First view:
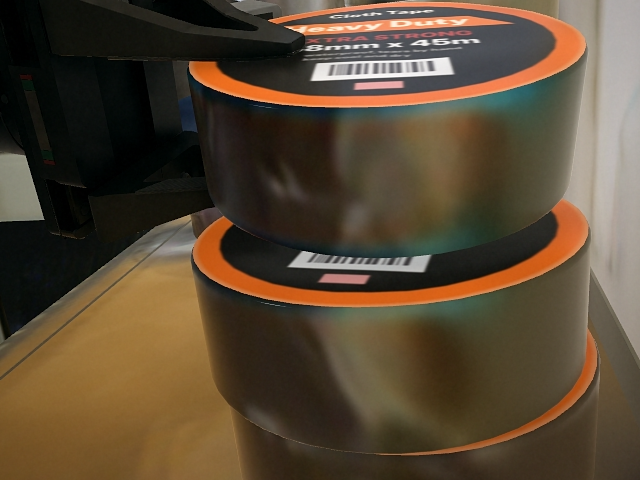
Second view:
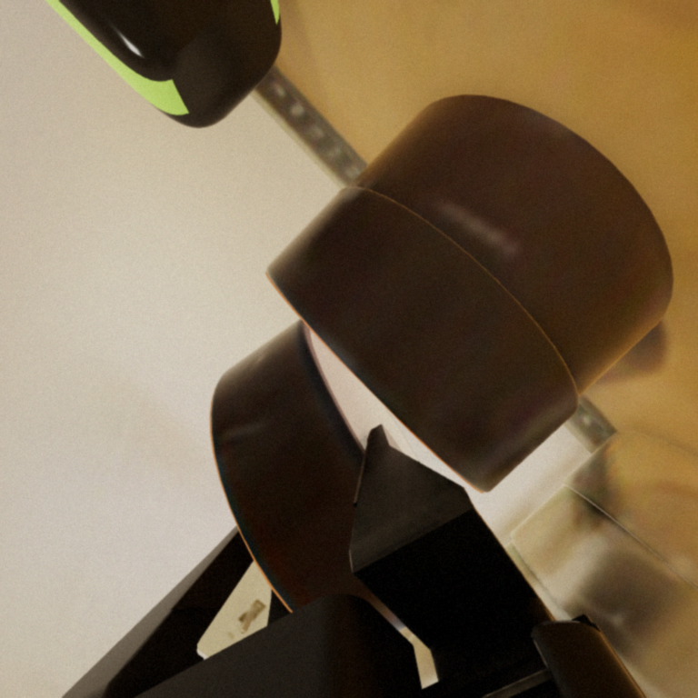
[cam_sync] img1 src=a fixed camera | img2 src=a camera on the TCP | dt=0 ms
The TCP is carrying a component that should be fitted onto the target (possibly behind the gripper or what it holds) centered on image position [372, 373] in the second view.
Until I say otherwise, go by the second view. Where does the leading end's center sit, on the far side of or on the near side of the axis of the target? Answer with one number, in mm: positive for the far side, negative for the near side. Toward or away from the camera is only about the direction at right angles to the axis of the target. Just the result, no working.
+5
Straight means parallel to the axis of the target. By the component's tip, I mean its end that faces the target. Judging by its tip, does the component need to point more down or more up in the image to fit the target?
up
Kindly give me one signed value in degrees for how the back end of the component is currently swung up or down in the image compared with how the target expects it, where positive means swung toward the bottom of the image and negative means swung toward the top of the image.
-11°
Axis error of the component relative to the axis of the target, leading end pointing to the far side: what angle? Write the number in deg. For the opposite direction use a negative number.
0
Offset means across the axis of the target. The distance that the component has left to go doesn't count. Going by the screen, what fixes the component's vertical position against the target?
Bring it higher
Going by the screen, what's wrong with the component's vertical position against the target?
It's low
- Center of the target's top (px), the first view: [383, 222]
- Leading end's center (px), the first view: [383, 164]
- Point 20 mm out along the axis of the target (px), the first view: [379, 166]
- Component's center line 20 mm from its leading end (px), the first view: [381, 112]
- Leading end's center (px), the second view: [385, 430]
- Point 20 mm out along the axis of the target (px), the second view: [342, 403]
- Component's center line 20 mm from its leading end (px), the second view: [350, 452]
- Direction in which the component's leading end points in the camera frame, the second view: [0.82, -0.56, -0.10]
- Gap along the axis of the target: 15 mm
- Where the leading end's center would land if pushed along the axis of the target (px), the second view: [407, 409]
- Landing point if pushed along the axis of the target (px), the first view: [385, 202]
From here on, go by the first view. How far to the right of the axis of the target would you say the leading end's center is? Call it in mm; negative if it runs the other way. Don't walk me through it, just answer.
+1
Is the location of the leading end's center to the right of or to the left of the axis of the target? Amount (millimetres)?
1 mm right
